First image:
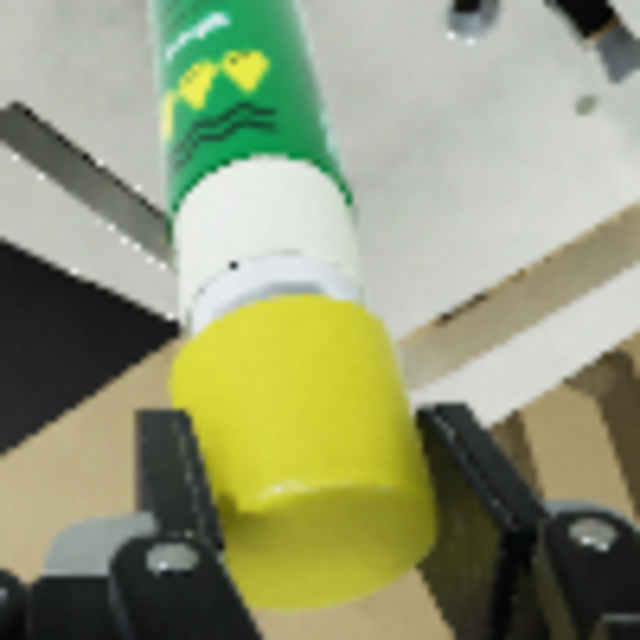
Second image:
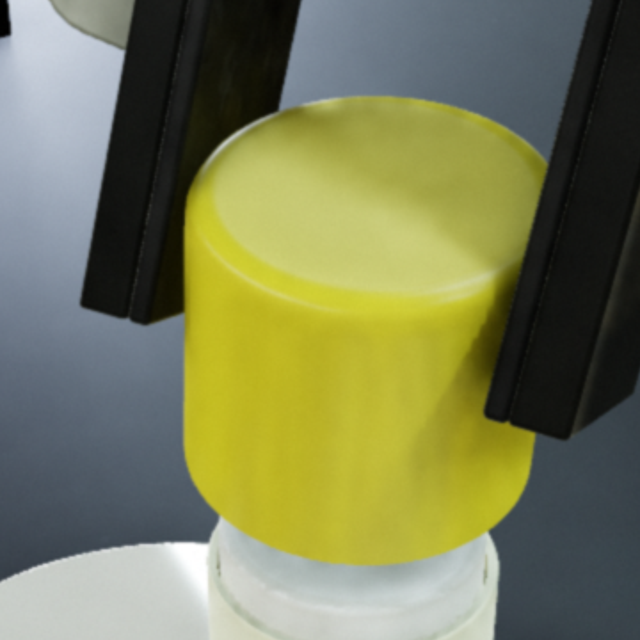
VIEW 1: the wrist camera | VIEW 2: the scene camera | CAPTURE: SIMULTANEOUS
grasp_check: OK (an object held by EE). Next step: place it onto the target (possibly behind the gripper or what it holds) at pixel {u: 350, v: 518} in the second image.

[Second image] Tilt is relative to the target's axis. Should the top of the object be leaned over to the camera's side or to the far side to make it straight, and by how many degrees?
To the far side, 4 degrees.

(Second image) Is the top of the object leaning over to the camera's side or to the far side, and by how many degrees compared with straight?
To the camera's side, 4 degrees.

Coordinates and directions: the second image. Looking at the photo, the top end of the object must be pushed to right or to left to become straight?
left

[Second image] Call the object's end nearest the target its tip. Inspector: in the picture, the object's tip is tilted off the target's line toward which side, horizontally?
Left

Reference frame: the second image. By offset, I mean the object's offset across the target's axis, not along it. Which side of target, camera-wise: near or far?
Far.

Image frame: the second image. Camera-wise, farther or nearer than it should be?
Farther
